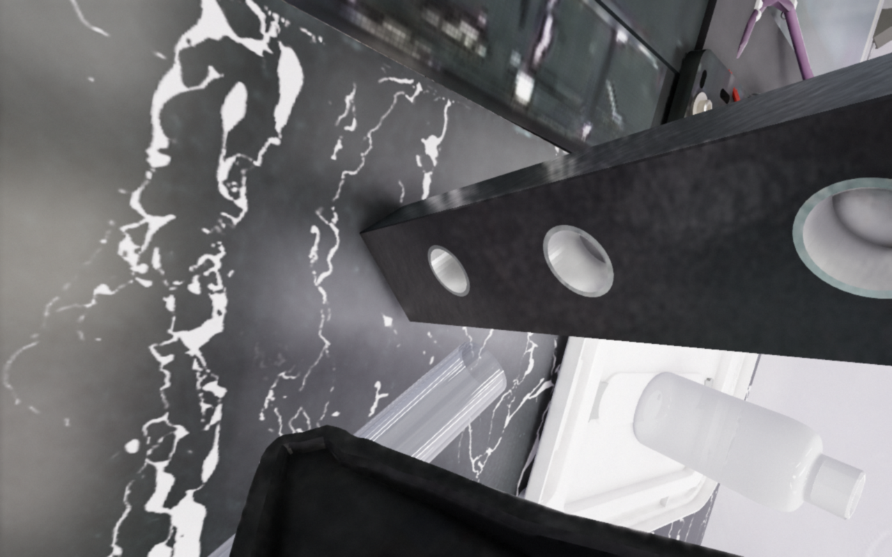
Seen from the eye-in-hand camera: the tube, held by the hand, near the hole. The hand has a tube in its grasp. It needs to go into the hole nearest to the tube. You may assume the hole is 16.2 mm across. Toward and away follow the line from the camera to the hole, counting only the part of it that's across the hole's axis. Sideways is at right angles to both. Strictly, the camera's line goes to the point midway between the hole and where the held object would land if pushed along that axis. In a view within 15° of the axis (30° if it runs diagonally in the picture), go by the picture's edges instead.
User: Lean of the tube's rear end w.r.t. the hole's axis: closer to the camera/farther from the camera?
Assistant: closer

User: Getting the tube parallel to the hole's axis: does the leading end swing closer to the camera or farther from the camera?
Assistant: closer

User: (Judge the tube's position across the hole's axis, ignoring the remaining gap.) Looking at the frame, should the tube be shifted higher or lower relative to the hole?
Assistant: Higher

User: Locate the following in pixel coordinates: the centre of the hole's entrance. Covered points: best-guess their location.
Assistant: x=576, y=262

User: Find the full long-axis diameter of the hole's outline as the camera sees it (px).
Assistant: 72 px

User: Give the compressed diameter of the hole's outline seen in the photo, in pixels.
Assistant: 47 px

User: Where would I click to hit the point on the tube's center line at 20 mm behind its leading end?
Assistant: x=408, y=433

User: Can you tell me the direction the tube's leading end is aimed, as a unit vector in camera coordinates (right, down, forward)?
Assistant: [0.68, -0.49, 0.55]

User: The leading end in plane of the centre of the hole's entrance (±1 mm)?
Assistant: no

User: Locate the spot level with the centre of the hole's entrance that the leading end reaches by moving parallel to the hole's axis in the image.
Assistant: x=585, y=276

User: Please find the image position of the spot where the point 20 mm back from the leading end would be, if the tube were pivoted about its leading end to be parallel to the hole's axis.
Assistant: x=405, y=435

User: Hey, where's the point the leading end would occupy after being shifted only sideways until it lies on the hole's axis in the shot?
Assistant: x=471, y=351
